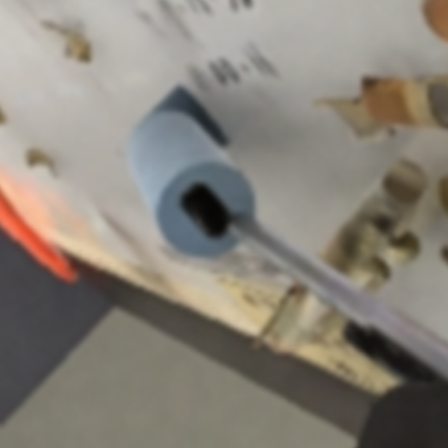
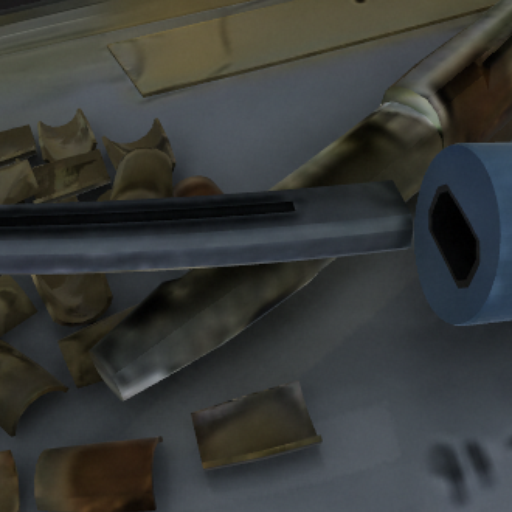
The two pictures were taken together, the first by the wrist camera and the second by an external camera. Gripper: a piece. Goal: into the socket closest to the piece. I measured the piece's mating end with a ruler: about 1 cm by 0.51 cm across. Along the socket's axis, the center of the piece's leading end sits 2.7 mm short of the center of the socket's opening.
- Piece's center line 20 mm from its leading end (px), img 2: (234, 228)
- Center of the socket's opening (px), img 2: (453, 234)

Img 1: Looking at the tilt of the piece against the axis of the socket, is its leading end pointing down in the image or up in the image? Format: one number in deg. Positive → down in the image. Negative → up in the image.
2
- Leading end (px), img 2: (399, 213)

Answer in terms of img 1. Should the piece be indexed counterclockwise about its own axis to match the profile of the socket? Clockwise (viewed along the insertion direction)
No
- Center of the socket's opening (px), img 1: (207, 211)
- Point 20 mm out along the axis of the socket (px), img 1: (229, 245)
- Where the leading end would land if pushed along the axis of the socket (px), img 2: (419, 213)

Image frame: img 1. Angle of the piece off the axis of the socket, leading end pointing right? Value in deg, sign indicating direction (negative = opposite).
-8

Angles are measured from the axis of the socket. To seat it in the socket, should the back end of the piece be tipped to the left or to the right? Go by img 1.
left
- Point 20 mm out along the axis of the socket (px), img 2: (282, 240)
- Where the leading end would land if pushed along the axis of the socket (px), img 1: (245, 227)
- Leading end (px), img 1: (248, 231)

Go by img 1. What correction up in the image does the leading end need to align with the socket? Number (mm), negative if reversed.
4.4

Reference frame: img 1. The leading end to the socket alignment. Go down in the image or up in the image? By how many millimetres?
4.4 mm up

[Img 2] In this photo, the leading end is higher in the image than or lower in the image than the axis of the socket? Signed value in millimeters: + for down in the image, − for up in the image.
-2.7
